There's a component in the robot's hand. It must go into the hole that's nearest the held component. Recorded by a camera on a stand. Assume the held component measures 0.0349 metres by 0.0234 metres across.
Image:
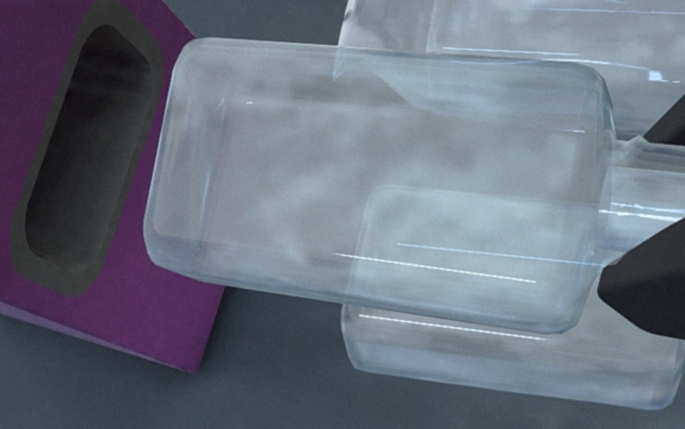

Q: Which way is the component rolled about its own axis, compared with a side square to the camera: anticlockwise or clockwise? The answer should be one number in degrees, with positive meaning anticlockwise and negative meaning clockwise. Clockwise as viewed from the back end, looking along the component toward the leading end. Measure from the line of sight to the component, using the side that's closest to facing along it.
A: -11.0

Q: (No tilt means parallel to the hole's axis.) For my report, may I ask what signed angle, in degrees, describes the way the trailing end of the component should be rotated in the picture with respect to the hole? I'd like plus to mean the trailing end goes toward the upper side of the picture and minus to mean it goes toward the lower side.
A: -6.5°

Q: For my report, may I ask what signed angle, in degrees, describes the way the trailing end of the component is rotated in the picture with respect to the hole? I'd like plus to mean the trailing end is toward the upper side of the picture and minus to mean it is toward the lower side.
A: +6.5°

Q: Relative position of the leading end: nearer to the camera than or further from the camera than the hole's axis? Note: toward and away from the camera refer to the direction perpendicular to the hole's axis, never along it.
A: Further

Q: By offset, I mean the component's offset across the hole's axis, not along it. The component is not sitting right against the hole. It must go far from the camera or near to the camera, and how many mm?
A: Near to the camera, by 4.2 mm.

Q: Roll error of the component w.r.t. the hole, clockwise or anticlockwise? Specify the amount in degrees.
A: Anticlockwise, 4.1°

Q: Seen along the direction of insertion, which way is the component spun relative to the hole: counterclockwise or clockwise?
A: It's spun counterclockwise.

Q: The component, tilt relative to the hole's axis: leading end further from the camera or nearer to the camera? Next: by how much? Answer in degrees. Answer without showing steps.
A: Further, 2.1°

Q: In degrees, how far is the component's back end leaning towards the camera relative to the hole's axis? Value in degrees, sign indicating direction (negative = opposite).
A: 2.1
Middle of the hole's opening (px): [92, 152]
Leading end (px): [185, 160]
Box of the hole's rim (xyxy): [26, 24, 151, 272]
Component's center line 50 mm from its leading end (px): [512, 197]
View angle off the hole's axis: 60.3°
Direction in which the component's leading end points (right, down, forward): [-0.92, -0.14, 0.37]
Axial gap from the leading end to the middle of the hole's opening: 13.5 mm
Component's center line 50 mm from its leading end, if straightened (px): [506, 238]
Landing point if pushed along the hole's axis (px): [109, 141]
